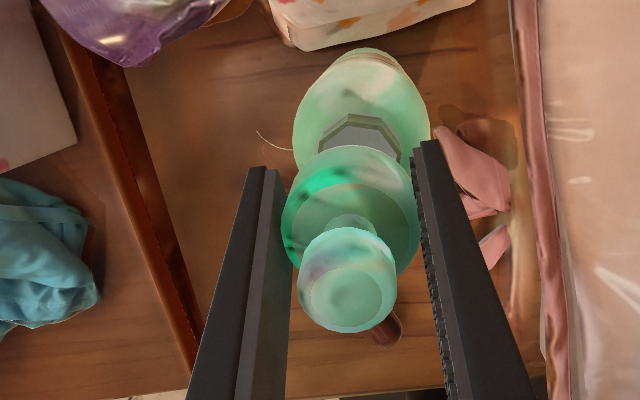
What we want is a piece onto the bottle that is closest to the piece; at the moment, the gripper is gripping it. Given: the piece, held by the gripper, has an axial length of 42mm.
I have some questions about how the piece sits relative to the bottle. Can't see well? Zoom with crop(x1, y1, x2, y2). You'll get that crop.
crop(200, 70, 470, 340)
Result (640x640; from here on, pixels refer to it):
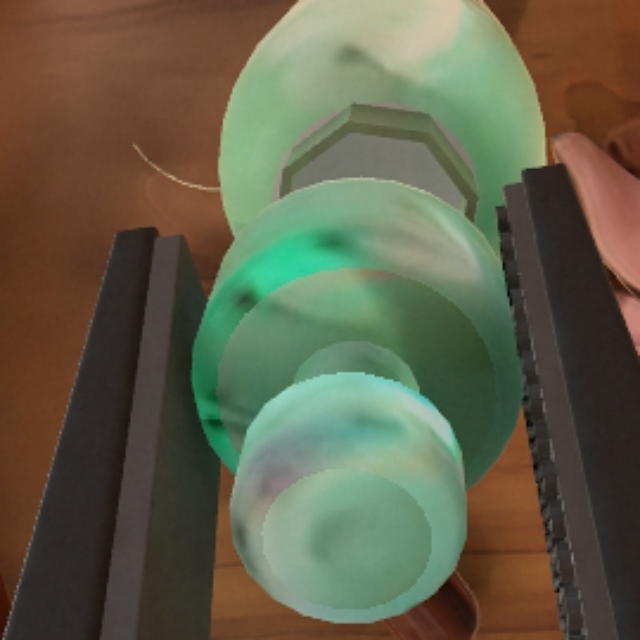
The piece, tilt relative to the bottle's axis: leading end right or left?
left
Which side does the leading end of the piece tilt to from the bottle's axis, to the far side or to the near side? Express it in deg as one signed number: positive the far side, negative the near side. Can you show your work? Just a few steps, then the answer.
If it were straight, the piece would be seen about 20° from end-on
It's seen about 25° from end-on
Its rear end leans 25 - 20 = 5° to the far side, so its leading end points to the near side
Answer: -5
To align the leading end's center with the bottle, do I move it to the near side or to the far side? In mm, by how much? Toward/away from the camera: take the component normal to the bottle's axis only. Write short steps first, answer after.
Leading end at (360, 318), bottle at (373, 222)
Gap along the axis ≈ 29.1 mm
Pushed straight on, it lands at (369, 245)
Its miss has a component of 23.7 px to the far side
Scale that way ≈ 7.16 px/mm
Offset = 23.7 / 7.16 = 3.3 mm
Answer: near side, 3.3 mm
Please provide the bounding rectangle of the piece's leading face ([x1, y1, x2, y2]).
[212, 176, 510, 446]
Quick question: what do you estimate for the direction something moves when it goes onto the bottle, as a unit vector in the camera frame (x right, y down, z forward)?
[0.10, -0.33, 0.94]
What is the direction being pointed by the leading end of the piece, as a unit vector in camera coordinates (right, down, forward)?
[0.08, -0.42, 0.91]
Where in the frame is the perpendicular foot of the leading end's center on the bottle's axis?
(364, 291)
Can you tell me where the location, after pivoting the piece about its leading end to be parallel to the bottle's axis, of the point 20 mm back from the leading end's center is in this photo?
(350, 389)
